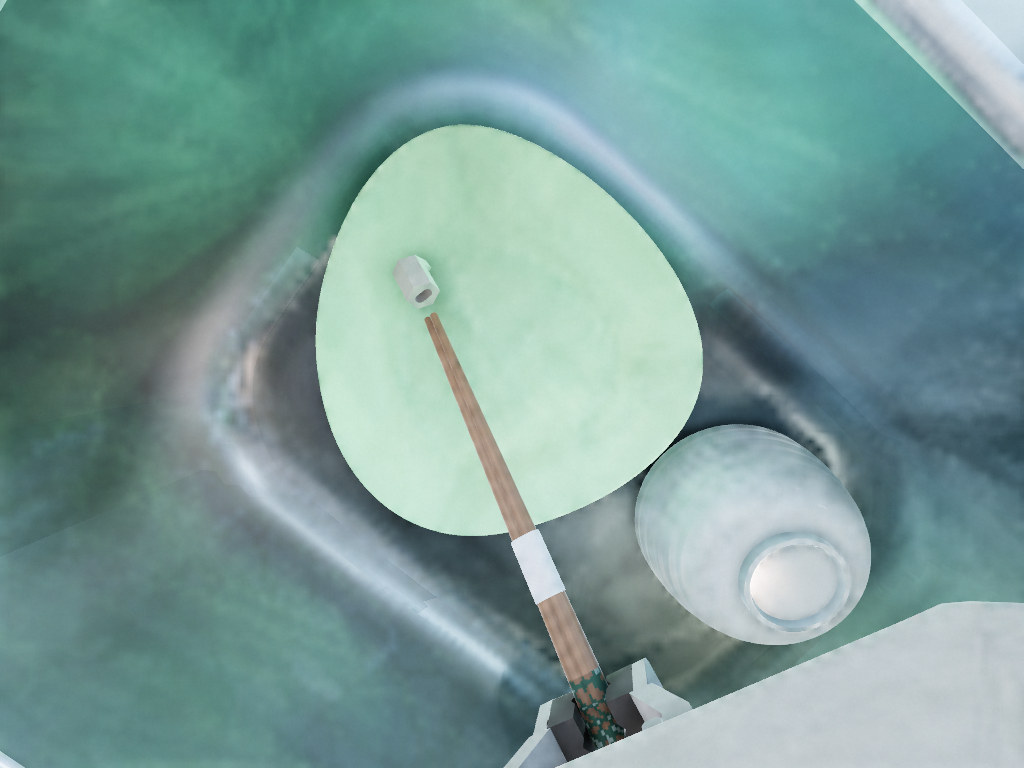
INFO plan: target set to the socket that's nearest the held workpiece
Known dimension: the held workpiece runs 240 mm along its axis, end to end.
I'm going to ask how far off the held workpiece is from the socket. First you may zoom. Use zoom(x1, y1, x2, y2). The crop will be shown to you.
zoom(370, 250, 470, 350)
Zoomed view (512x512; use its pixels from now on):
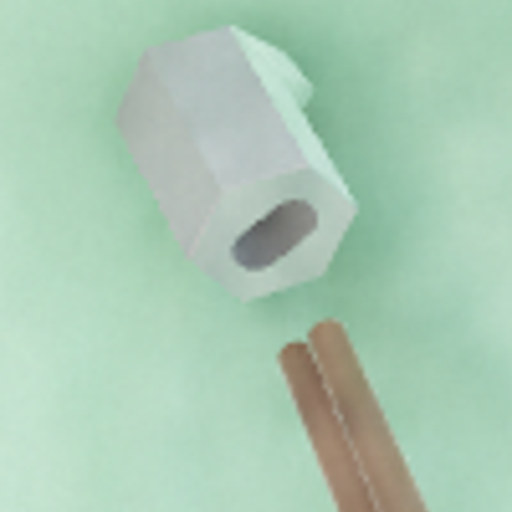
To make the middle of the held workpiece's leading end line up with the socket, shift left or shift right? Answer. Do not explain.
right
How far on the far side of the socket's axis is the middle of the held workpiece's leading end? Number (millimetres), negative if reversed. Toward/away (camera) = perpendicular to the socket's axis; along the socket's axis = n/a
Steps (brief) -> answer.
Leading end at [309, 341], socket at [274, 235]
Gap along the axis ≈ 17.8 mm
Pushed straight in, it lands at [244, 223]
Its miss has a component of 24.7 px toward the camera
Scale that way ≈ 6.82 px/mm
Offset = 24.7 / 6.82 = 3.6 mm
So: -3.6
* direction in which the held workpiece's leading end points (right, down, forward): [-0.39, -0.79, 0.47]
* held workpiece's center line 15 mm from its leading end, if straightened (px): [368, 447]
